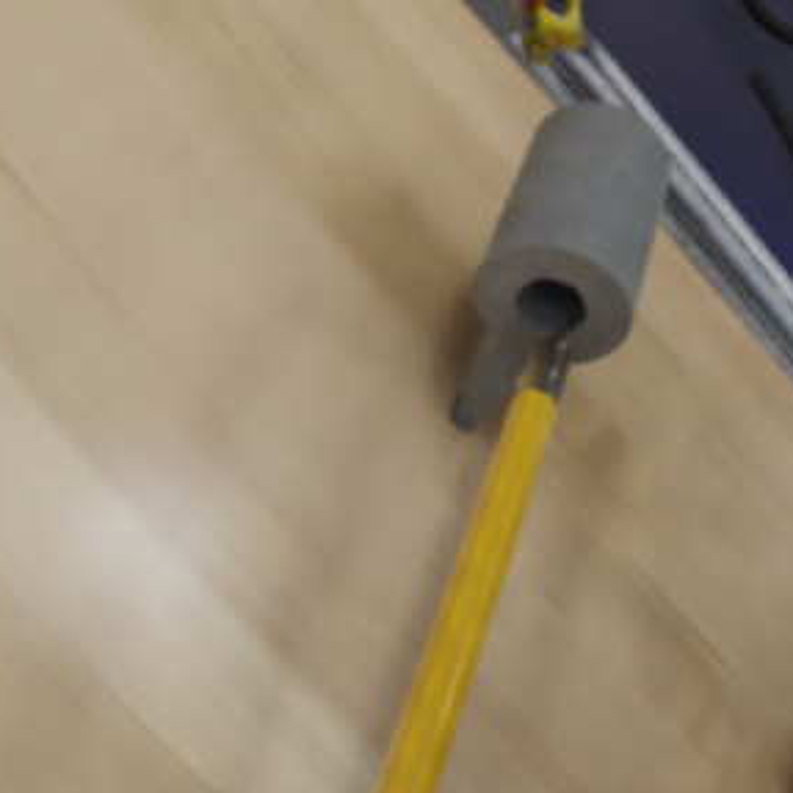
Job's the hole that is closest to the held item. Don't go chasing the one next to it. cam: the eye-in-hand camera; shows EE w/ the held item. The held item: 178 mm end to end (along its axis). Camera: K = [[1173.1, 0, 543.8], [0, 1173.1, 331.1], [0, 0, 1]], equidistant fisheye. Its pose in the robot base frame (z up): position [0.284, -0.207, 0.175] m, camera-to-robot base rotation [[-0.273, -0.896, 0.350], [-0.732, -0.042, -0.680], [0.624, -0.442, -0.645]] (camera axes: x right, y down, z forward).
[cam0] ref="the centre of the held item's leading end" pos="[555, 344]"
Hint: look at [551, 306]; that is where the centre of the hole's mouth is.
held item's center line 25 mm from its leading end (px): [520, 449]
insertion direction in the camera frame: [0.23, -0.69, 0.69]
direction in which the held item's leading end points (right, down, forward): [0.23, -0.67, 0.71]
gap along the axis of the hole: 6.4 mm
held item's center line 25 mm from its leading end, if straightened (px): [521, 451]
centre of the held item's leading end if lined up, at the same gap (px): [543, 331]
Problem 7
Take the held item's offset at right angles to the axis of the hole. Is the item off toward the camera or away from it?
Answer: away
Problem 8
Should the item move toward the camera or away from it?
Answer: toward
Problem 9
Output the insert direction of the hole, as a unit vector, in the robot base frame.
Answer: [0.79, -0.61, 0.00]
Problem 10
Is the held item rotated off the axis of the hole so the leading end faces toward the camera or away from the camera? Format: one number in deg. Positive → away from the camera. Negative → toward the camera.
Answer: 1
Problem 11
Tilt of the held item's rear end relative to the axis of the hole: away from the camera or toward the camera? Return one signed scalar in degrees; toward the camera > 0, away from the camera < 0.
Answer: 1
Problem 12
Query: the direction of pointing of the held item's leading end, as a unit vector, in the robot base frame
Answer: [0.78, -0.62, -0.01]
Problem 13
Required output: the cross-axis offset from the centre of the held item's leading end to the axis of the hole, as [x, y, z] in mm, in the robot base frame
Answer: [2.1, 2.8, 0.8]
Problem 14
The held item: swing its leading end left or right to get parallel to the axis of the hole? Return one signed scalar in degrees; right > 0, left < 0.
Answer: -1
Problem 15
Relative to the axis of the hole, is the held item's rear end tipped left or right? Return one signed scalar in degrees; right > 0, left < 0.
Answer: -1
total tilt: 1 degree
